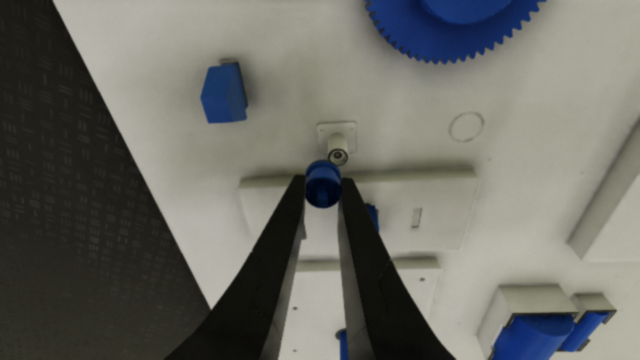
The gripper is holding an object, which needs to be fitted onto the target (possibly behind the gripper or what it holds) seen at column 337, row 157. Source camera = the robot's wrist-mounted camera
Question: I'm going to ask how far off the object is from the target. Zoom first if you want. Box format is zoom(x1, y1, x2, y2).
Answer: zoom(270, 110, 400, 240)
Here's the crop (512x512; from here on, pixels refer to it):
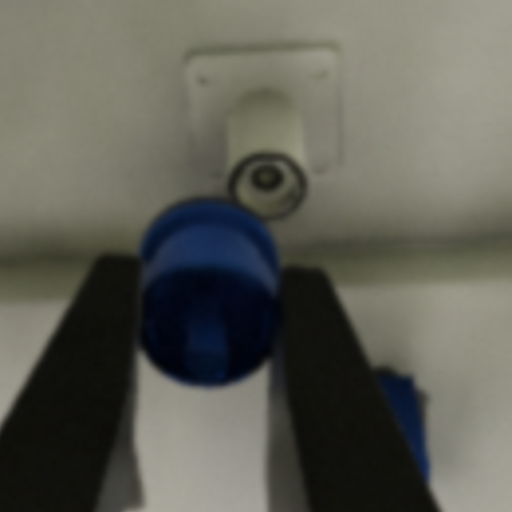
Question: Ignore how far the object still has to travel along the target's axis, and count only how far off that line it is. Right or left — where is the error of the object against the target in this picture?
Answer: Left
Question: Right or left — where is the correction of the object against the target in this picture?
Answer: Right
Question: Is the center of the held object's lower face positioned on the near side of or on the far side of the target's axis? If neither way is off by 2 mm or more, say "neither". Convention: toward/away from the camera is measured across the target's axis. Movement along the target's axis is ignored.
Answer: far side
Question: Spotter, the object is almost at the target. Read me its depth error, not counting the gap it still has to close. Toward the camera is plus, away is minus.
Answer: -4 mm
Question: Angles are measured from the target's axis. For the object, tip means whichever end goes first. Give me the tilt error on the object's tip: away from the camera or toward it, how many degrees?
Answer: Away from the camera, 10°
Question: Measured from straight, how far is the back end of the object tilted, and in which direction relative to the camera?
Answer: 10°, toward the camera
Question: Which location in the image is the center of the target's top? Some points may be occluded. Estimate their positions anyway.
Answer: [267, 188]
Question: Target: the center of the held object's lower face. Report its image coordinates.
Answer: [208, 259]
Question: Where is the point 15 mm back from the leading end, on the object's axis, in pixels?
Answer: [207, 327]
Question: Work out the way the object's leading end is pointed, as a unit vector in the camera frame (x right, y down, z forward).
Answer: [0.01, -0.43, 0.90]
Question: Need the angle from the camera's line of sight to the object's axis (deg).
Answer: 25
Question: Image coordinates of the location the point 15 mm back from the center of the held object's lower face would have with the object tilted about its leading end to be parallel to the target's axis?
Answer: [205, 351]
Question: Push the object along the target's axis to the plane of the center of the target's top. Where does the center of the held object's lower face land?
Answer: [209, 224]
